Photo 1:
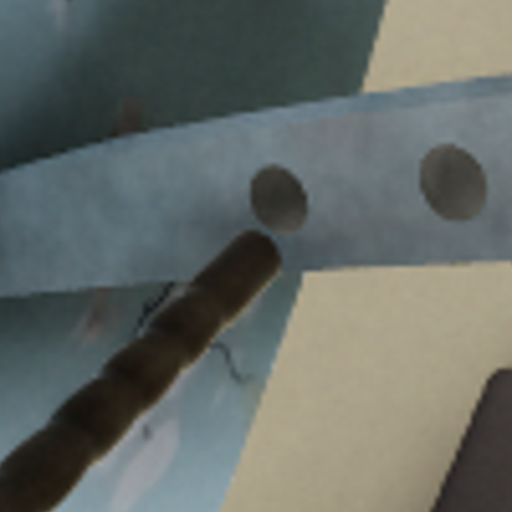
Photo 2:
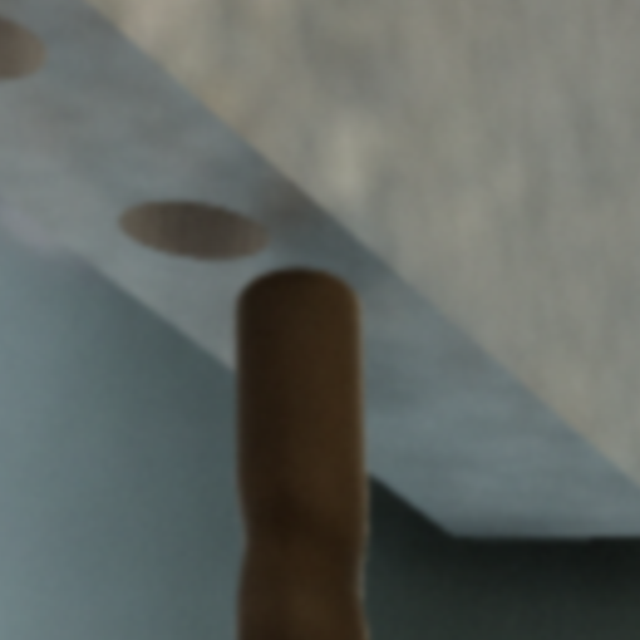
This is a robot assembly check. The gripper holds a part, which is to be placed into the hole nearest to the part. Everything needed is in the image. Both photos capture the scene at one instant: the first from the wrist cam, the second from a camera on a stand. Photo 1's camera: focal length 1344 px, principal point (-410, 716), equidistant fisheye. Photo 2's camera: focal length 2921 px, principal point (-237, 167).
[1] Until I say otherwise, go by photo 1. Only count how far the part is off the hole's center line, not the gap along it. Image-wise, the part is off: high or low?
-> Low

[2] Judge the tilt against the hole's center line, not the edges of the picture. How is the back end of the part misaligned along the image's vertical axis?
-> Tilted down

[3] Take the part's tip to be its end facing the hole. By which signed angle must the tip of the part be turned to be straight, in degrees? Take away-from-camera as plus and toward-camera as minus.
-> -5°

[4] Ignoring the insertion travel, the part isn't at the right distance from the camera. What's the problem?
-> It's too far from the camera.

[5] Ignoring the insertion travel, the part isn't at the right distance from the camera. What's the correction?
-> Bring it closer to the camera.
